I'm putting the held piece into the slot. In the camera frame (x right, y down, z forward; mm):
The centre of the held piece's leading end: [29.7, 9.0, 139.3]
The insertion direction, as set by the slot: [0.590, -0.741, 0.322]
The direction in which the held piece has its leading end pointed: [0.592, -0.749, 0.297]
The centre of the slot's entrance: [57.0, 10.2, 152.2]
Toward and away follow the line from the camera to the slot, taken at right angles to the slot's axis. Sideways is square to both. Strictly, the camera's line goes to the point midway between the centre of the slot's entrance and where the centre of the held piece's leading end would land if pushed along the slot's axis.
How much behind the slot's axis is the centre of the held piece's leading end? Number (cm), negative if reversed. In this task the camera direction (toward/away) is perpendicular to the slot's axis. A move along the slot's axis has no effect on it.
-1.31
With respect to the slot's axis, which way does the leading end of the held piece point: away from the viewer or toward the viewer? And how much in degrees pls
1 degree toward
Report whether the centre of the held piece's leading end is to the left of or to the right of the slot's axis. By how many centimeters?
1.91 cm left
